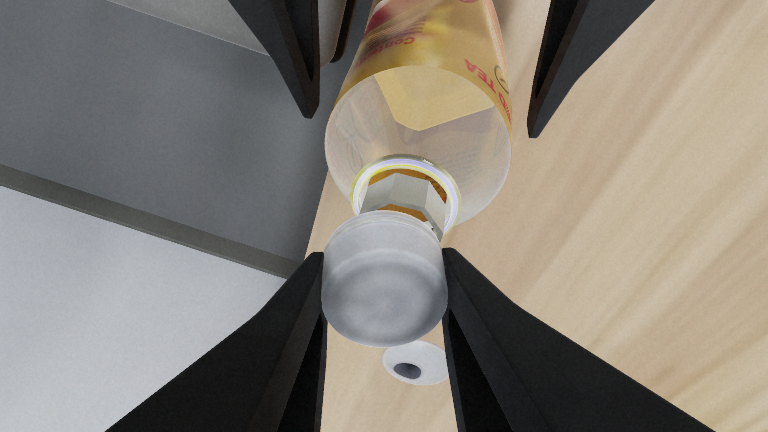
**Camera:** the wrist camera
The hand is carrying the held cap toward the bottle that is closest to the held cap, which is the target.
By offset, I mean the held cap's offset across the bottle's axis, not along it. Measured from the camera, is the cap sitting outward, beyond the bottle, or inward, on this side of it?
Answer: Outward

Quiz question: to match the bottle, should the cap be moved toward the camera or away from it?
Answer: Toward it

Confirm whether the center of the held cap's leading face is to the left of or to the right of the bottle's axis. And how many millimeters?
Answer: Left, 2.3 mm

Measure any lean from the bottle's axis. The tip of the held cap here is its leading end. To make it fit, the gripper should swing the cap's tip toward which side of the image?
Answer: Right

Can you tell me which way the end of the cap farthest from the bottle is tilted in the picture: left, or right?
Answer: Right

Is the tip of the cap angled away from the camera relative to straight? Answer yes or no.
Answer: yes

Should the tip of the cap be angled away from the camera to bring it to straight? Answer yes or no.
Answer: no
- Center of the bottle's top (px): (397, 236)
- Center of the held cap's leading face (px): (382, 261)
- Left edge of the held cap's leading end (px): (323, 253)
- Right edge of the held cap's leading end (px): (441, 268)
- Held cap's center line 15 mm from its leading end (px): (384, 302)
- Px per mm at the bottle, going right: 3.8
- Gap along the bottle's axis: 9.5 mm
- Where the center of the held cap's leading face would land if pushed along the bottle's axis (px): (388, 237)
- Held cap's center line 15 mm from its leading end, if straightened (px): (372, 306)
